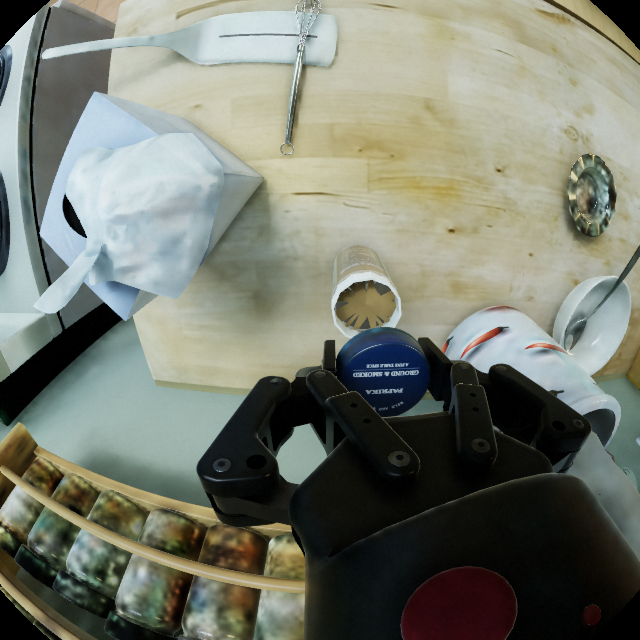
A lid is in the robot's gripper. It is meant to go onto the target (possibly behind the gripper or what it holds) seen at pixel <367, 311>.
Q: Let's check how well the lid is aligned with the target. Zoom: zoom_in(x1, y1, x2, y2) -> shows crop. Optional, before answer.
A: zoom_in(220, 220, 440, 440)
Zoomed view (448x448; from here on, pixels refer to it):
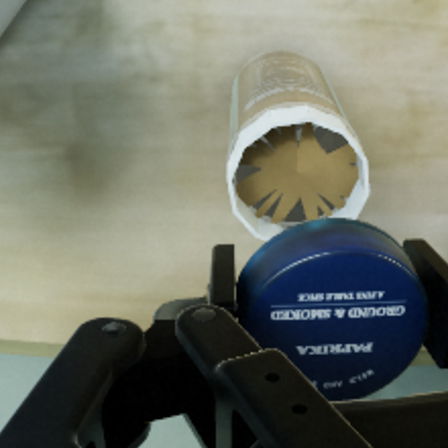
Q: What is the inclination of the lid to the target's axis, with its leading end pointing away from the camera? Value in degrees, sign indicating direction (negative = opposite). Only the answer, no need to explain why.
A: +1
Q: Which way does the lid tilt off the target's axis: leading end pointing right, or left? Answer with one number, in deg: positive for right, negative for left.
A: -3
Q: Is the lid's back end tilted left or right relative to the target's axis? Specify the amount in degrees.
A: right, 3 degrees
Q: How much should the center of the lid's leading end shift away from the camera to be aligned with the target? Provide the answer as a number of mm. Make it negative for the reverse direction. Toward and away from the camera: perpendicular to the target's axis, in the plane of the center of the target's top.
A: -18.8
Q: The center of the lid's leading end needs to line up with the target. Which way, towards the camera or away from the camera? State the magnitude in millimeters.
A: towards, 18.8 mm
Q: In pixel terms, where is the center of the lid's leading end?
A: (325, 301)
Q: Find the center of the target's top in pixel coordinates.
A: (299, 186)
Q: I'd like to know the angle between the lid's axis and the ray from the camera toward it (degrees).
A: 36 degrees
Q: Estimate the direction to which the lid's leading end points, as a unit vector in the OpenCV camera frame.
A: [0.01, -0.41, 0.91]
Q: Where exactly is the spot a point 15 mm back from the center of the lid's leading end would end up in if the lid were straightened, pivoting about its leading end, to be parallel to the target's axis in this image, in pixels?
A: (332, 335)
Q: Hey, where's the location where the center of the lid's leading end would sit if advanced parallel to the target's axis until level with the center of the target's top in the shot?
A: (311, 236)
